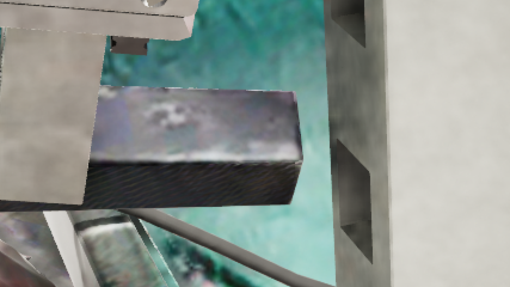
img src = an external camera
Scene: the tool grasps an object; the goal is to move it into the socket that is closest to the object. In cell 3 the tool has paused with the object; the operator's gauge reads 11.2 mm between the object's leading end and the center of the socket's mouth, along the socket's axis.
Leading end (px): [295, 148]
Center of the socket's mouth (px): [354, 200]
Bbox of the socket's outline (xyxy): [336, 137, 373, 265]
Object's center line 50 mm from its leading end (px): [110, 148]
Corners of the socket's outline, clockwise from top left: [336, 137], [369, 172], [373, 265], [340, 227]
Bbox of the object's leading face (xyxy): [286, 89, 304, 205]
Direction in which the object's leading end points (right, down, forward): [1.00, 0.00, 0.09]
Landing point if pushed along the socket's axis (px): [333, 141]
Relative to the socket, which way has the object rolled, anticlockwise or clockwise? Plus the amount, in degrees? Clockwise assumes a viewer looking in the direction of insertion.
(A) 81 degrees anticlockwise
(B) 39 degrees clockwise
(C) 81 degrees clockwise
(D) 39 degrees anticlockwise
B
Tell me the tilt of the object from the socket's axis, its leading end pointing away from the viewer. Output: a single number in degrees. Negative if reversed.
-8
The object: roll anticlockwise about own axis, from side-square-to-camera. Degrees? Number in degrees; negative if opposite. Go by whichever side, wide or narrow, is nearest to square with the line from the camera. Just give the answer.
+28
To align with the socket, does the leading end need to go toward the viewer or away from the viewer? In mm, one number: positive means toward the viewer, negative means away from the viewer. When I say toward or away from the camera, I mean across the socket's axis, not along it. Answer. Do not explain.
+7.5
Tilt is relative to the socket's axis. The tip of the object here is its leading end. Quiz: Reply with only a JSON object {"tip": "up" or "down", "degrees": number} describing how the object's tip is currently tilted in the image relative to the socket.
{"tip": "down", "degrees": 11}
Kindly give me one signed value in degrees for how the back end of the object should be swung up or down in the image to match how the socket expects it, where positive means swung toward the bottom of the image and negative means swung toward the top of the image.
+11°
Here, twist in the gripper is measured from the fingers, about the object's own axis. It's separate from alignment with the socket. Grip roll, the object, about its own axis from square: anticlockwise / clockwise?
Clockwise
